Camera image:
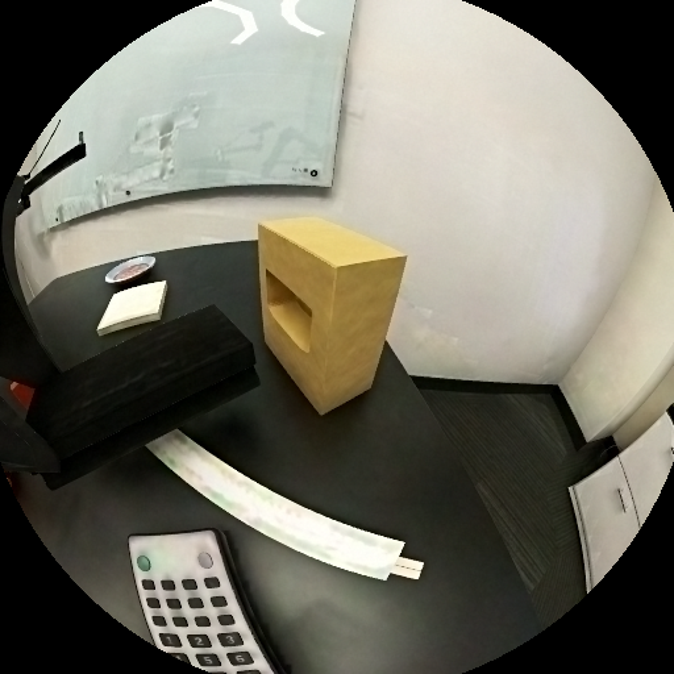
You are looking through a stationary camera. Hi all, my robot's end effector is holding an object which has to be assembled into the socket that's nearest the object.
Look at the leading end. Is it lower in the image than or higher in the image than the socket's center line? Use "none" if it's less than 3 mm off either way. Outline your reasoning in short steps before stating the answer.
Leading end at (236, 343), socket at (285, 309)
Gap along the axis ≈ 33.7 mm
Pushed straight in, it lands at (290, 324)
Its miss has a component of 15.6 px down in the image
Scale that way ≈ 1.71 px/mm
Offset = 15.6 / 1.71 = 9.1 mm
So: lower
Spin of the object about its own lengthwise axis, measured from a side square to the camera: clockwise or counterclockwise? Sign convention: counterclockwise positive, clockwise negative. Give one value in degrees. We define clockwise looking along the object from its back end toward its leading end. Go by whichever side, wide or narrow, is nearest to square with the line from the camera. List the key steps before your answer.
Across its leading end, its midline runs from (230, 318) to (241, 364)
Square to the camera, that would run from (226, 317) to (246, 368)
So it's rolled about 34° clockwise
So: -34
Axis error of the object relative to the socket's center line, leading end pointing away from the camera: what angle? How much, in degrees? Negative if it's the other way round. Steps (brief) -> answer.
If it were straight, the object would be seen about 81° from end-on
It's seen about 76° from end-on
Its back end leans 81 - 76 = 5° towards the camera, so its leading end points away from the camera
So: 5
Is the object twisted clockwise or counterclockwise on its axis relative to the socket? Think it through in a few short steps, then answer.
Across its leading end, its midline runs from (230, 318) to (241, 364)
Matched to the socket, that would run from (232, 320) to (240, 362)
So it's rolled about 7° counterclockwise
So: counterclockwise
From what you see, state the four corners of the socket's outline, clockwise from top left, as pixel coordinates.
(265, 267), (312, 309), (309, 359), (267, 310)
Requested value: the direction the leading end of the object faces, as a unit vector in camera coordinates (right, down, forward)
[0.72, -0.36, 0.59]
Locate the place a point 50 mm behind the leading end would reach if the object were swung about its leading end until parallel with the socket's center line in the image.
(150, 374)
